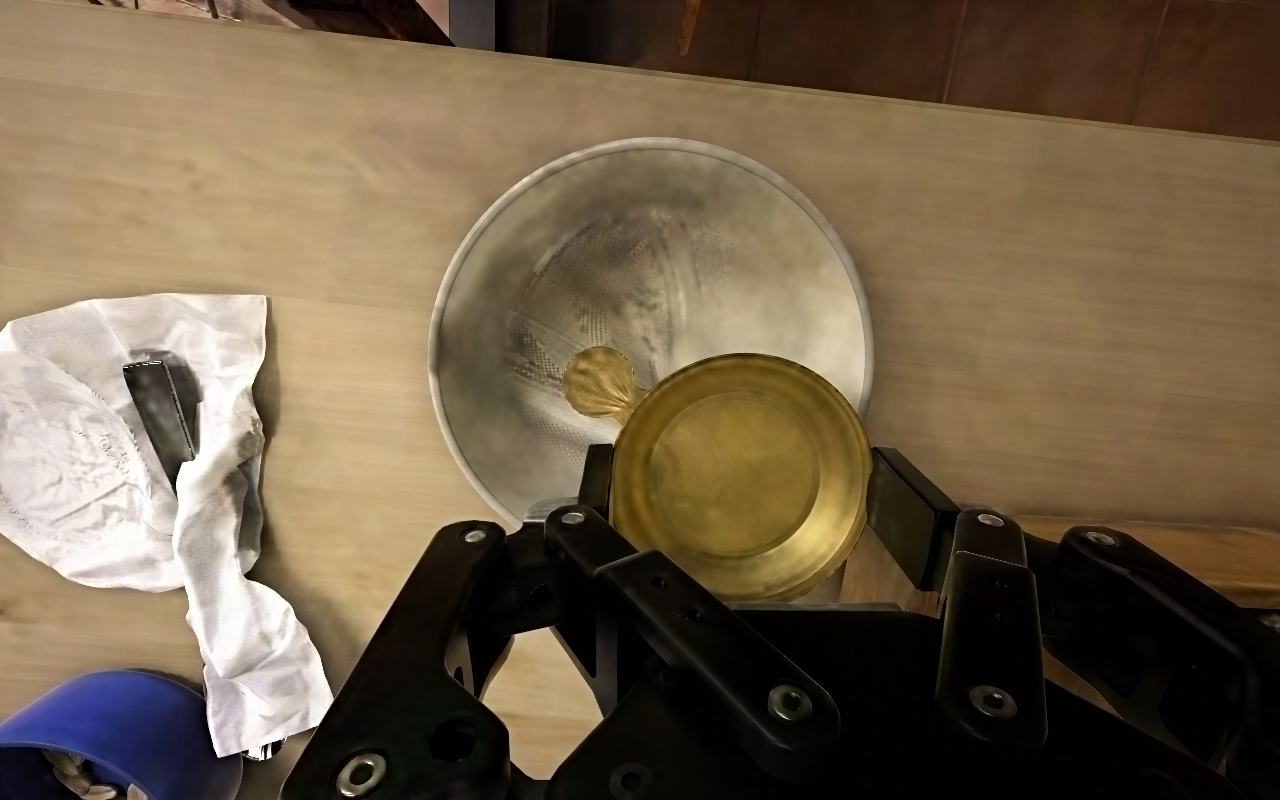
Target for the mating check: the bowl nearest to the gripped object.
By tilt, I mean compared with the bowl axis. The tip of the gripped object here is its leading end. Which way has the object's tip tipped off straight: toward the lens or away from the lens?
Away from the lens, by 7°.
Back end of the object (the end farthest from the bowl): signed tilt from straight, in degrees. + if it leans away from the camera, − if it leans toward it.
-7°
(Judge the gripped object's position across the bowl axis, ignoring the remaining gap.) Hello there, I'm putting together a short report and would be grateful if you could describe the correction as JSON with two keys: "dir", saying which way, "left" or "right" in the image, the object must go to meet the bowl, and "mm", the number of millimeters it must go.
{"dir": "left", "mm": 14.1}
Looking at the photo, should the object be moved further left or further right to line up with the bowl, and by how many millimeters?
Further left, 14.1 mm
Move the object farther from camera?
No
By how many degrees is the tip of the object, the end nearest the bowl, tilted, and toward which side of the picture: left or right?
3° to the left
